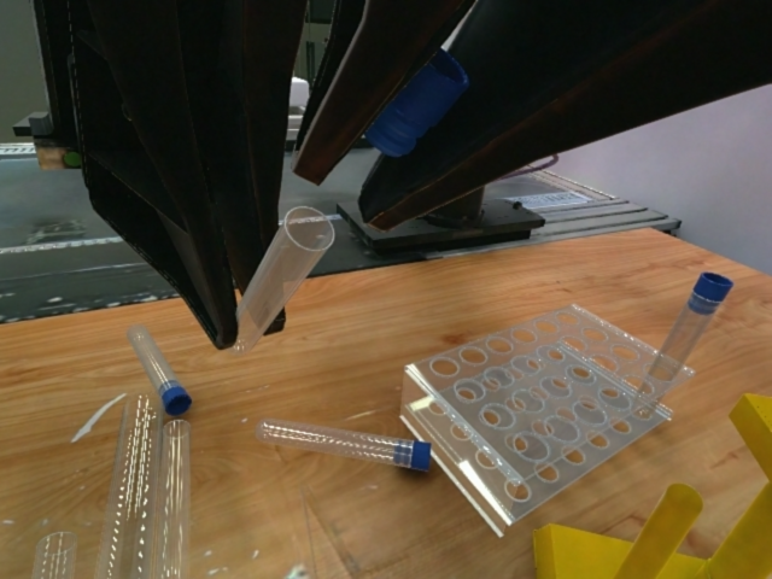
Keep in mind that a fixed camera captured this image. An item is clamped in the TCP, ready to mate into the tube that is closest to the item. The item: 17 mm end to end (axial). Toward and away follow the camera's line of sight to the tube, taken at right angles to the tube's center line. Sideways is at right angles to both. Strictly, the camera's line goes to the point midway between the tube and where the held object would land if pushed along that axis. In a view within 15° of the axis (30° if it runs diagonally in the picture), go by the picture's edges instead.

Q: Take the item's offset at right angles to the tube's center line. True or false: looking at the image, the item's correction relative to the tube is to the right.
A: False
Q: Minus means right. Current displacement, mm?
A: -2 mm
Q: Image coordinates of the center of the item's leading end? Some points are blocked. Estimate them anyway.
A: [382, 138]
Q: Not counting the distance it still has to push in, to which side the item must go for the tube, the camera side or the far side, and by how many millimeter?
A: To the camera side, 3 mm.
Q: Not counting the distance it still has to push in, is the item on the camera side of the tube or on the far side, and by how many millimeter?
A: On the far side, 3 mm.
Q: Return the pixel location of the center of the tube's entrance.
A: [310, 228]
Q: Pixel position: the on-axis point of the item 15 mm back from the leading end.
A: [432, 67]
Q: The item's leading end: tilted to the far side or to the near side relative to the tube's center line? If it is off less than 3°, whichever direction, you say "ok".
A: Near side
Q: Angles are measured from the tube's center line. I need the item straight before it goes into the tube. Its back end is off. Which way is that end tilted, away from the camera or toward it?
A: Away from the camera.
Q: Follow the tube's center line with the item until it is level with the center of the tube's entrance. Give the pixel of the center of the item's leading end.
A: [323, 225]
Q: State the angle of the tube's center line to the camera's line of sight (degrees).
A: 41°
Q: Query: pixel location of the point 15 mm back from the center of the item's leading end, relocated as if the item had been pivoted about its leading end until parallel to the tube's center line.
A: [427, 71]
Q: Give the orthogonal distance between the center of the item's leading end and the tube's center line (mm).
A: 4 mm
